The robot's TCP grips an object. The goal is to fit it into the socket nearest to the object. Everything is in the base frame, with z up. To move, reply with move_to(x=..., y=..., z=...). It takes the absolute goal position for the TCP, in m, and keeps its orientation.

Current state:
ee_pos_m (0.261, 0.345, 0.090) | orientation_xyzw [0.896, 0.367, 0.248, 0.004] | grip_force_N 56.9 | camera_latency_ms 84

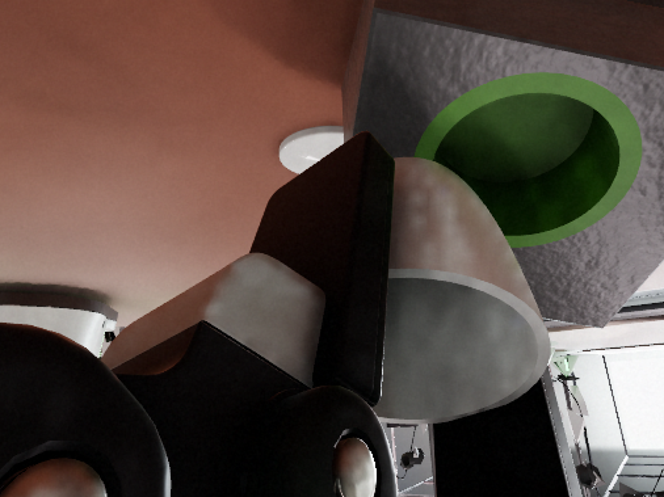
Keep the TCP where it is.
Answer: move_to(x=0.261, y=0.345, z=0.090)
